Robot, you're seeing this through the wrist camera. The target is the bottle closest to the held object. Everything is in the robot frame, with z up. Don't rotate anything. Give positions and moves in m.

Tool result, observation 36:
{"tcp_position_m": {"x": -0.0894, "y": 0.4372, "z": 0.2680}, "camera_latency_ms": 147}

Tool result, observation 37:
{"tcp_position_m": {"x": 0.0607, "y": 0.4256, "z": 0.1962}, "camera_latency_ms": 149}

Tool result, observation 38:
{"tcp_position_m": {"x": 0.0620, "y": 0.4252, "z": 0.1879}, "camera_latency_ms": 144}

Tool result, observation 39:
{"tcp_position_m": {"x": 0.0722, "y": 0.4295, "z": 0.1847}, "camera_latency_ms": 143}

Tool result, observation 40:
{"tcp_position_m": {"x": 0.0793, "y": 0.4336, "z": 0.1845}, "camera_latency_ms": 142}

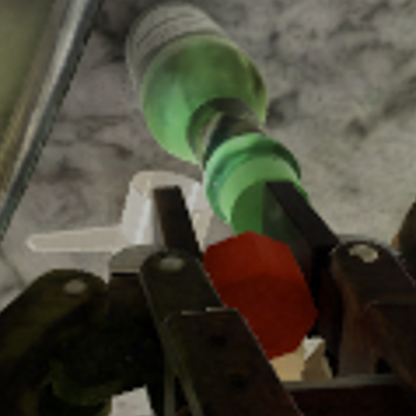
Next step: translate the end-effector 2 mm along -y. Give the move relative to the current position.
{"x": 0.0000, "y": -0.0020, "z": 0.0000}
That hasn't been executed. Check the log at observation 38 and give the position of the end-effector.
{"x": 0.0620, "y": 0.4252, "z": 0.1879}
